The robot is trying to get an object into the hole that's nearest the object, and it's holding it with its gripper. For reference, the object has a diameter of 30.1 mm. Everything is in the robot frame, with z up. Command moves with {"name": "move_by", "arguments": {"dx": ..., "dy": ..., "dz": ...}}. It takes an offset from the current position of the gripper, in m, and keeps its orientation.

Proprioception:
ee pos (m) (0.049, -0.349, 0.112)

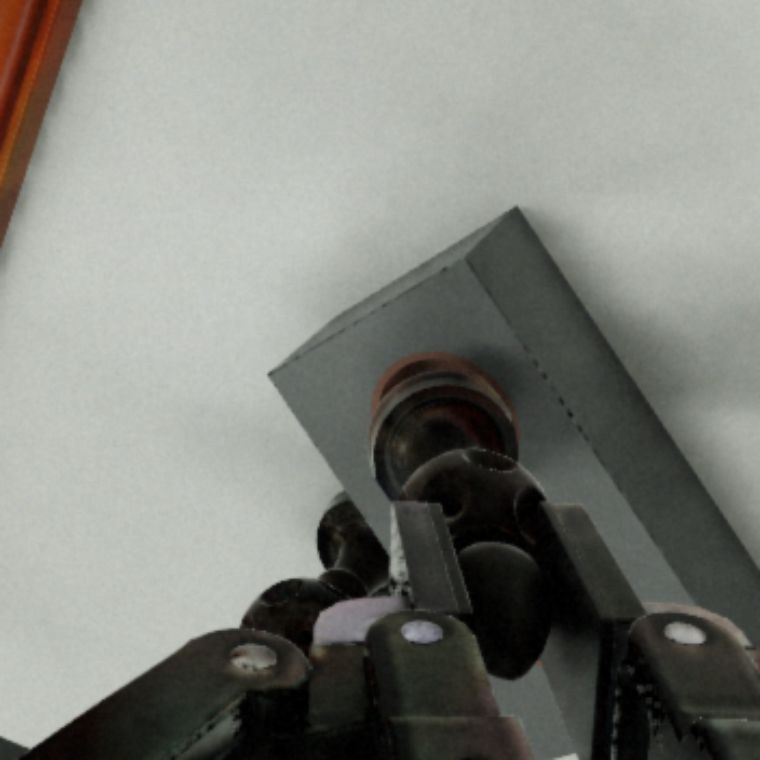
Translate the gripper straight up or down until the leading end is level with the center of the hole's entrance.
{"name": "move_by", "arguments": {"dx": 0.000, "dy": 0.000, "dz": -0.018}}
